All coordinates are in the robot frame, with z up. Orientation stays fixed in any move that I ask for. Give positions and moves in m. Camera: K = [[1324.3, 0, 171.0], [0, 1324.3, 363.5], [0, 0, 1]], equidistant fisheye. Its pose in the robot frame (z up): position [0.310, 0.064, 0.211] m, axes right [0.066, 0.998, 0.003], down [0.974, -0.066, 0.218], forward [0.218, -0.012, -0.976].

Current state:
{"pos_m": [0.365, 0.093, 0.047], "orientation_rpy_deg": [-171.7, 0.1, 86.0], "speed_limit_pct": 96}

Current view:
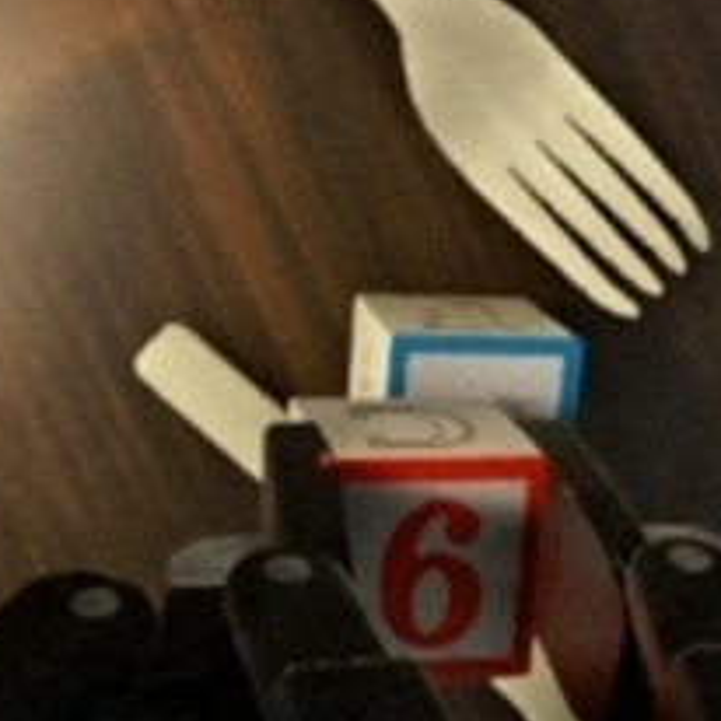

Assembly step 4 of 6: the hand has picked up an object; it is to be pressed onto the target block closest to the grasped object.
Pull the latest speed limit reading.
96%

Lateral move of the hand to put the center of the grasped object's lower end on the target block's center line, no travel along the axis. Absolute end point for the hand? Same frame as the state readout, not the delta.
[0.357, 0.107, 0.047]
